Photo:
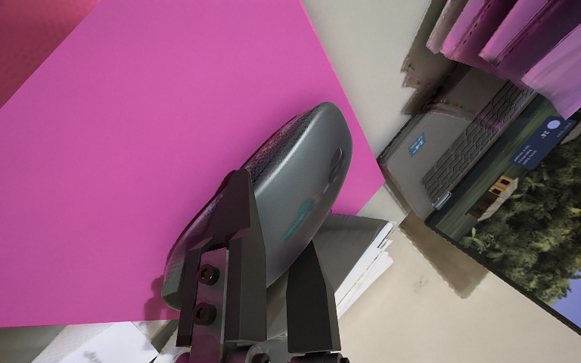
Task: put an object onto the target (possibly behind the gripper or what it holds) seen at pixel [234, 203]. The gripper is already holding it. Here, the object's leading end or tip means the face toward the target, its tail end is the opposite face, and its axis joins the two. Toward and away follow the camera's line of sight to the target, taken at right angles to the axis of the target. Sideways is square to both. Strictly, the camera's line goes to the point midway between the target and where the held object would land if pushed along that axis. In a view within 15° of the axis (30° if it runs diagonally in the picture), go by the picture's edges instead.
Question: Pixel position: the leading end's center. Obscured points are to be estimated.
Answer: (262, 202)
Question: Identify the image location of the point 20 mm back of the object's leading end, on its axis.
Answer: (288, 225)
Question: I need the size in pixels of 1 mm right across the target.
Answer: 2.1
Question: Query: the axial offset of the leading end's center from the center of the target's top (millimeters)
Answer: 9 mm
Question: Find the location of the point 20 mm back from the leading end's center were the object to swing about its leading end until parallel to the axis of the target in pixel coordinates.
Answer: (288, 229)
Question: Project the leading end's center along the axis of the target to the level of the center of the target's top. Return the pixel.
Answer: (252, 191)
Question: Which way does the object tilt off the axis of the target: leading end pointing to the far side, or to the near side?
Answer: Far side
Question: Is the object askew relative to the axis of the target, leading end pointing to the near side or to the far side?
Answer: Far side
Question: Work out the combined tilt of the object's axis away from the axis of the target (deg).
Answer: 6.9°
